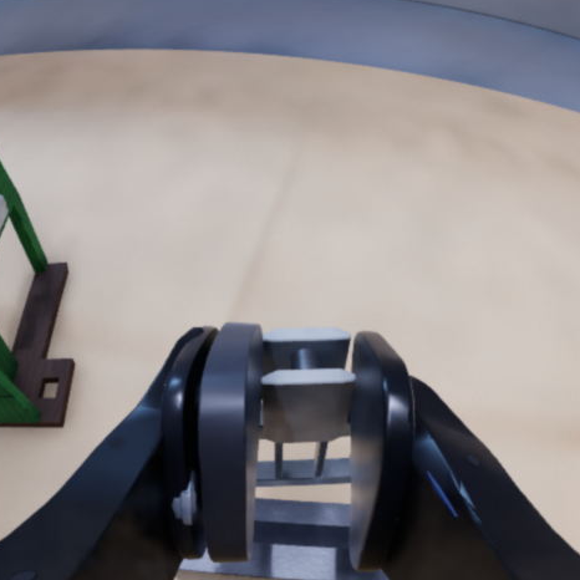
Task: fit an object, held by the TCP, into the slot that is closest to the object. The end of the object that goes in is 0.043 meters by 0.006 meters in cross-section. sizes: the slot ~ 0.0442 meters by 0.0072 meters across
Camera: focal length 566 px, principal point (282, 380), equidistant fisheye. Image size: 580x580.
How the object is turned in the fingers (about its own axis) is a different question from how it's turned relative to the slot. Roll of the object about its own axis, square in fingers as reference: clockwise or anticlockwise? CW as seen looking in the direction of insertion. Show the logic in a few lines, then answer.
Across its bottom, its midline runs from (227, 483) to (366, 477)
Square in the fingers, that would run from (227, 476) to (366, 483)
So it's rolled about 5° anticlockwise
Answer: anticlockwise
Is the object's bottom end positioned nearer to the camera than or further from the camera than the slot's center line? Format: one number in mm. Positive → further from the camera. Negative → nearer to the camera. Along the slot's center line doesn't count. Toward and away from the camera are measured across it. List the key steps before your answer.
Bottom at (297, 480), slot at (290, 534)
Gap along the axis ≈ 14.1 mm
Pushed straight in, it lands at (296, 497)
Its miss has a component of 37.3 px further from the camera
Scale that way ≈ 3.03 px/mm
Offset = 37.3 / 3.03 = 12.3 mm
Answer: 12.3
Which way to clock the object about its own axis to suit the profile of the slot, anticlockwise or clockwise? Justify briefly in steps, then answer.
Across its bottom, its midline runs from (227, 483) to (366, 477)
Matched to the slot, that would run from (227, 475) to (366, 485)
So it's rolled about 6° anticlockwise
Answer: clockwise
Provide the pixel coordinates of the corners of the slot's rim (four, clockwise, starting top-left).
(220, 517), (362, 527), (361, 549), (218, 539)
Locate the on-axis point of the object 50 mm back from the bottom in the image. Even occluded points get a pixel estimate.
(304, 395)
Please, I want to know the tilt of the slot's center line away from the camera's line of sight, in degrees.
16°
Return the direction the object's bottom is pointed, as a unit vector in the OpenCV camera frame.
[-0.01, 0.52, 0.85]
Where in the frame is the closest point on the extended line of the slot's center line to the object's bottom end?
(291, 520)
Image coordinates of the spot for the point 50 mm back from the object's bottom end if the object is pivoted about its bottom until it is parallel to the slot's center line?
(303, 395)
